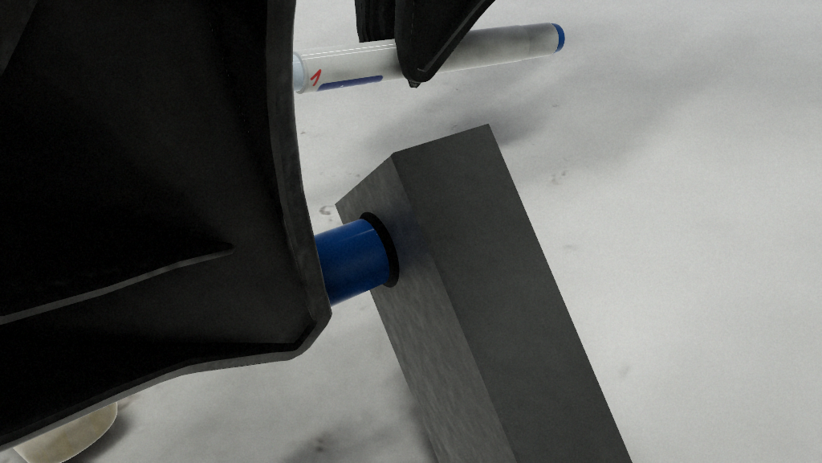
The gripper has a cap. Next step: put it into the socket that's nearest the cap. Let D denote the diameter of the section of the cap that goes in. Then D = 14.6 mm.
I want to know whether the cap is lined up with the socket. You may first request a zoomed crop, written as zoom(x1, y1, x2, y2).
zoom(330, 160, 470, 300)
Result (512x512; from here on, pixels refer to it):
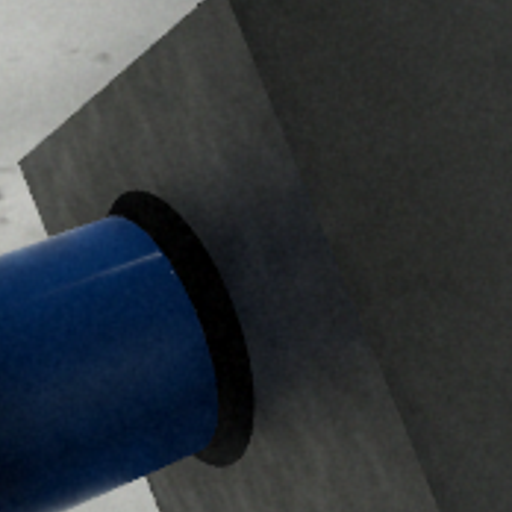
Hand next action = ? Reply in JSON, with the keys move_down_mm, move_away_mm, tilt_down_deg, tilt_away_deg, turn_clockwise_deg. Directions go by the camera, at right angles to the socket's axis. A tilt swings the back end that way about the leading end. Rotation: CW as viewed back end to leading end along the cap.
{"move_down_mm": 0.2, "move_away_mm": 3.2, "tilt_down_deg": 0, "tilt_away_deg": -4, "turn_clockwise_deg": 0}
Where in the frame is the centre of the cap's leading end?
(159, 332)
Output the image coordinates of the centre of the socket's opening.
(175, 329)
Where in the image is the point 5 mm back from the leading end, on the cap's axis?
(79, 362)
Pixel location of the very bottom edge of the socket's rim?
(227, 466)
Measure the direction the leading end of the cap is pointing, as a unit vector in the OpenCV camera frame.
[0.86, -0.33, 0.39]
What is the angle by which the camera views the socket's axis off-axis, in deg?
66 deg
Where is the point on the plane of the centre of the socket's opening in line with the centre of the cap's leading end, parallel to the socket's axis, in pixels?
(196, 318)
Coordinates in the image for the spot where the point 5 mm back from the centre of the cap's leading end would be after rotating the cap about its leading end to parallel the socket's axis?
(81, 361)
